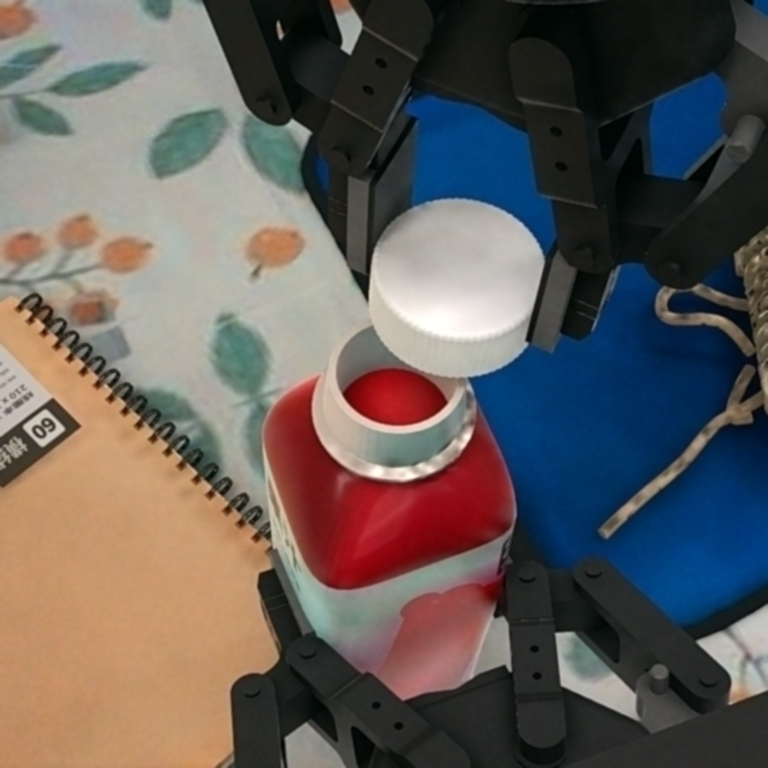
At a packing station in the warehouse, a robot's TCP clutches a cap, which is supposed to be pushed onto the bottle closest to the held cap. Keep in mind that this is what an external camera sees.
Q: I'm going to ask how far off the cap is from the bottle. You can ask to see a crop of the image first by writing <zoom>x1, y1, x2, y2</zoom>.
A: <zoom>160, 120, 610, 570</zoom>
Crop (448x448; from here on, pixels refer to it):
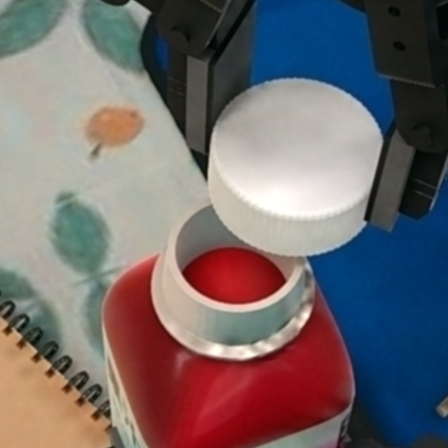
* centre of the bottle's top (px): [236, 251]
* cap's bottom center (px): [292, 184]
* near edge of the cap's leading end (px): [284, 256]
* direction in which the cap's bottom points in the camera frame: [-0.04, 0.52, 0.85]
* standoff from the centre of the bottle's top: 6.3 mm
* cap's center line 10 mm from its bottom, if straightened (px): [296, 161]
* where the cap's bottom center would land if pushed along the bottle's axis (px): [290, 198]
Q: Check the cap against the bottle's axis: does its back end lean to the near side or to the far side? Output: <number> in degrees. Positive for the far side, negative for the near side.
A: 1
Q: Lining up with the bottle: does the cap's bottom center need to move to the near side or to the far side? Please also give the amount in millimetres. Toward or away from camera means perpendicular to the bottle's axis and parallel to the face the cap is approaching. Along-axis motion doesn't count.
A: 16.5 mm to the near side
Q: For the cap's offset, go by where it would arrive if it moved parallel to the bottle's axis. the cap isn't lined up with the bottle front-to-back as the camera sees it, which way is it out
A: back, away from the camera
